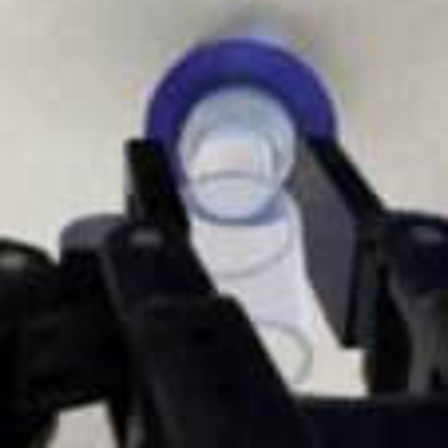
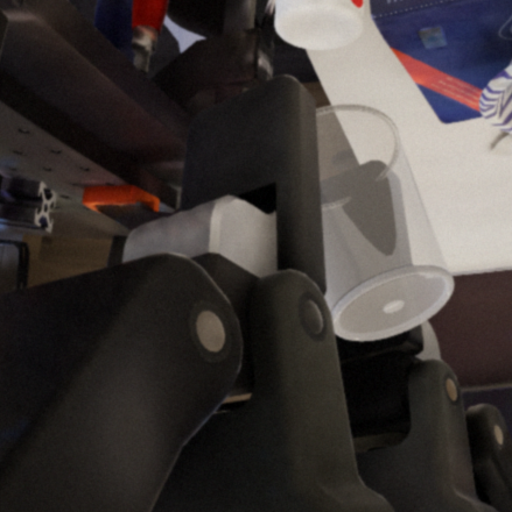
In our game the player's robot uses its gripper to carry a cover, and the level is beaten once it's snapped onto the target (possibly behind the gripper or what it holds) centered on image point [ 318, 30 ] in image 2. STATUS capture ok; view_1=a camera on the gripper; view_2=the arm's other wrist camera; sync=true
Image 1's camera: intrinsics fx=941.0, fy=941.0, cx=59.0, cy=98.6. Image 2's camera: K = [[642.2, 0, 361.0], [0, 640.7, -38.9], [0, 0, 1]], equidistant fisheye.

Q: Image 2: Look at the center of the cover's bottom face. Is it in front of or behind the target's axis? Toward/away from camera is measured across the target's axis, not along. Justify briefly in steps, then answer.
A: Image 2: leading end at [329, 159], target at [318, 30]
Image 1: leading end at [226, 225], target at [231, 178]
Let g be the gap along the axis, d the offset away from image 2's camera, and s the offset to the right in image 2
s ≈ 2.1 mm
In image 2 it looks 22.6 mm out along the axis: 0.86 g + 0.51 d = 22.6
In image 1 it looks 0.8 mm across the axis (right is positive): -0.91 d - 0.41 s = 0.8
Solving: g = 27.4 mm, d = -1.8 mm
=> in front
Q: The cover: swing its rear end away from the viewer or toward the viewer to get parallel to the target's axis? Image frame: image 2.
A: away
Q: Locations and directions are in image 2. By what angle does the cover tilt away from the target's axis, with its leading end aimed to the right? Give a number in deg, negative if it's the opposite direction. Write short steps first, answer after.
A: Leading end at [329, 159]
30 mm back along its center line: [390, 300]
If it were straight, that would be at [330, 331]
The difference has a component of 56.4 px to the right
At about 6.66 px/mm, that's 56.4 / 6.66 = 8.5 mm
Its rear end leans asin(8.5 / 30) = 16° that way, so its leading end points to the left
=> -16
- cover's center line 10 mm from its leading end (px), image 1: [234, 264]
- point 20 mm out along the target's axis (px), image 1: [226, 201]
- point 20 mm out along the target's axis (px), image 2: [317, 124]
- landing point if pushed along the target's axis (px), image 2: [329, 25]
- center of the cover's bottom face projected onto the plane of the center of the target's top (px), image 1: [232, 191]
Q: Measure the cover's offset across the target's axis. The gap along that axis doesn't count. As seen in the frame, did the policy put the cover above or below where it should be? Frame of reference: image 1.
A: Below
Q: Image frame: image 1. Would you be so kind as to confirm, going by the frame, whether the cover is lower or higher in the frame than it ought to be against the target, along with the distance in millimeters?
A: Lower, 2.7 mm
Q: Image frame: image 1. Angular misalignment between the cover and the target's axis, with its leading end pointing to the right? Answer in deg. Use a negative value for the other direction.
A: -10
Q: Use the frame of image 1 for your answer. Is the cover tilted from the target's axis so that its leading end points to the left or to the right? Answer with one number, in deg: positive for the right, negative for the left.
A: -10
